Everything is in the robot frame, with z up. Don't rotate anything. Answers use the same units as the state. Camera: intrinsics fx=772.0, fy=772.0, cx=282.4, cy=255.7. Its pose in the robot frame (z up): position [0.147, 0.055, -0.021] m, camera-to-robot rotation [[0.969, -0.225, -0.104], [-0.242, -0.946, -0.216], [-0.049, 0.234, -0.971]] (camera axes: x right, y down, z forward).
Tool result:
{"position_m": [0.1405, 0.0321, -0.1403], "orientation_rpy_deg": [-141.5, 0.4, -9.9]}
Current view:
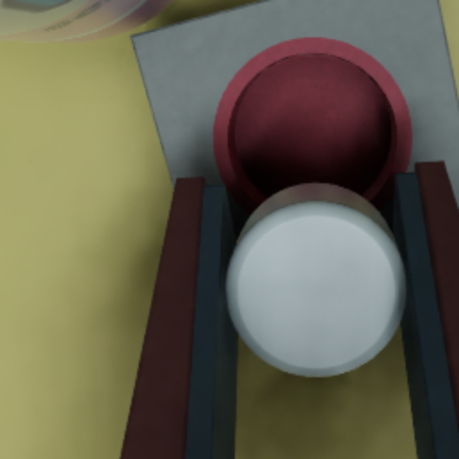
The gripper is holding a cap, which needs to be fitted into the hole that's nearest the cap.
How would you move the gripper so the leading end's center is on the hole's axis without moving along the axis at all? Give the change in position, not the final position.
[0.0034, 0.0181, 0.0000]
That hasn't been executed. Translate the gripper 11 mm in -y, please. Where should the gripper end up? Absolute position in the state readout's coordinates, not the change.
[0.1405, 0.0211, -0.1403]
